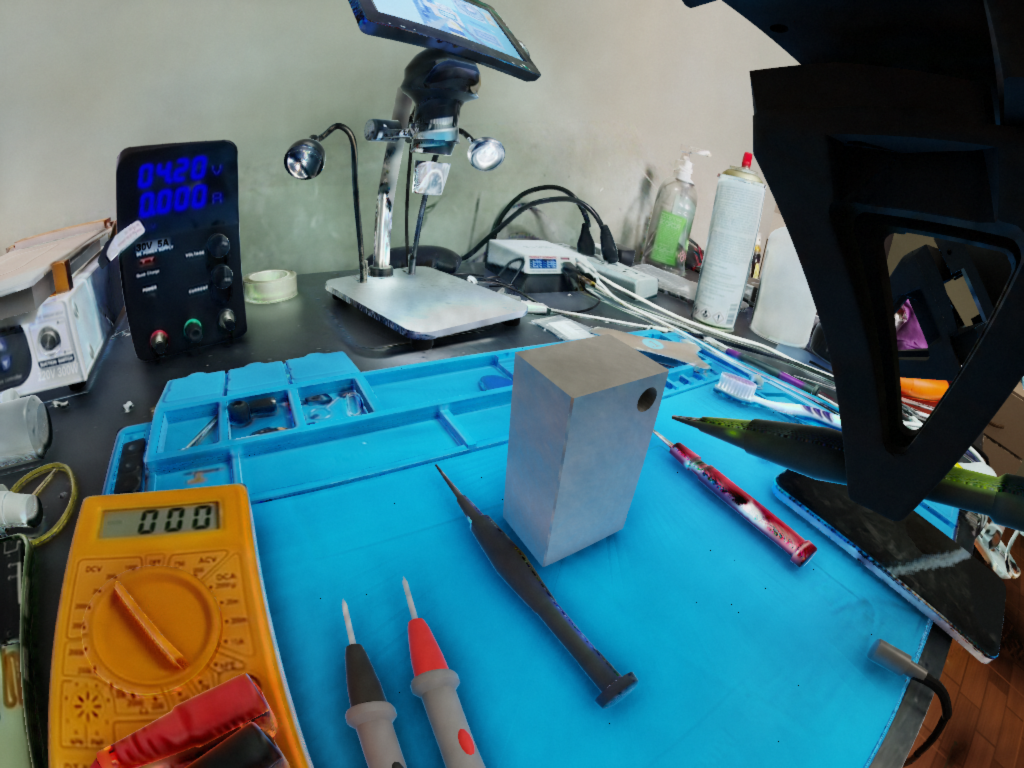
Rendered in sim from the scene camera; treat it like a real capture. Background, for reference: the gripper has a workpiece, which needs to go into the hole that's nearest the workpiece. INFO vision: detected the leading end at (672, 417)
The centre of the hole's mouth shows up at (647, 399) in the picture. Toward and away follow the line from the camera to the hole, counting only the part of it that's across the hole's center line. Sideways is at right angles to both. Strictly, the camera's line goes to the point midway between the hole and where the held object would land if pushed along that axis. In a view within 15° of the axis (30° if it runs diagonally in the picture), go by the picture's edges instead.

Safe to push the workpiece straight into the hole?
No. Swing the workpiece's tail end 17° toward the bottom of the picture and 11° away from the viewer, pivoting on its leading end. Then guide it straight in.
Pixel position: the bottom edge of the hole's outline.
(639, 411)
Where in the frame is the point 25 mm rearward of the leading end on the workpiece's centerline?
(743, 434)
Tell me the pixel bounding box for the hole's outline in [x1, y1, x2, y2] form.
[637, 387, 656, 411]
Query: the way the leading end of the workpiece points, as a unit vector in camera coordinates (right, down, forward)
[-0.52, -0.14, 0.85]
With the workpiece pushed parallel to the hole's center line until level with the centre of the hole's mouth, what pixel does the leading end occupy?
(646, 398)
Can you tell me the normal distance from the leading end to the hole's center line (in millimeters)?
0.5
